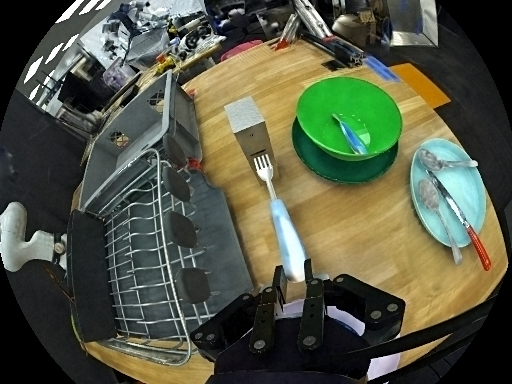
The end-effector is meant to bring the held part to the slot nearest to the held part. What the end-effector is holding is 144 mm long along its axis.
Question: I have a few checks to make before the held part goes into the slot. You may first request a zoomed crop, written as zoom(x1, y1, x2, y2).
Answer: zoom(210, 120, 310, 220)
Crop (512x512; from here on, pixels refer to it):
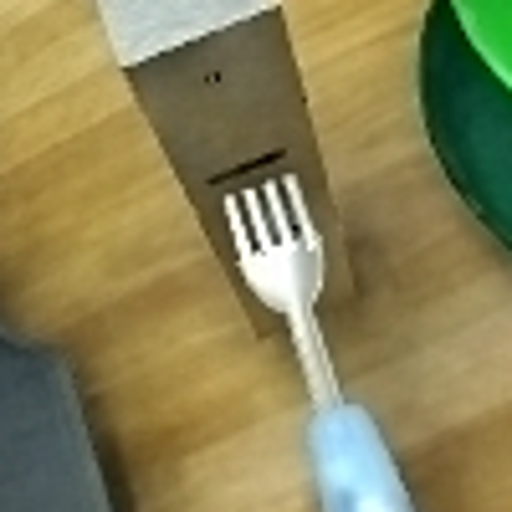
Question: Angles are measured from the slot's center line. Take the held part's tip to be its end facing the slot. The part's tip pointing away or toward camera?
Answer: toward
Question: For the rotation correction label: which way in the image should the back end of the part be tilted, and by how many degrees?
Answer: Right, 4°
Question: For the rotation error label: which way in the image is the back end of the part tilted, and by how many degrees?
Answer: Left, 4°
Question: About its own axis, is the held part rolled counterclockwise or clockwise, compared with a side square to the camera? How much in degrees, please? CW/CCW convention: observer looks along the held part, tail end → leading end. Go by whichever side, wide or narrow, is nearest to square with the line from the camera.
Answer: counterclockwise, 1°
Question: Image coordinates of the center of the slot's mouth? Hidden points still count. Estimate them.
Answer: [247, 167]
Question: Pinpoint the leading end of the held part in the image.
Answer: [258, 185]
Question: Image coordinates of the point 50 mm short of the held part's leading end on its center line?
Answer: [324, 386]
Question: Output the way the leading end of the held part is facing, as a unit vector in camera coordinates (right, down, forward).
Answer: [-0.26, -0.90, 0.34]
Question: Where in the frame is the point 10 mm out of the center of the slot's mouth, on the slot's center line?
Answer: [260, 199]
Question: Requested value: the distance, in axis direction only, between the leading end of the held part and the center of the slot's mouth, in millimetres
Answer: 8.5 mm
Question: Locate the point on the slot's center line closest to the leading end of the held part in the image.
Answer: [258, 194]
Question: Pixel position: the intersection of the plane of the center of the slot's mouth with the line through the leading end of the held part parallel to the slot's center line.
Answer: [246, 158]
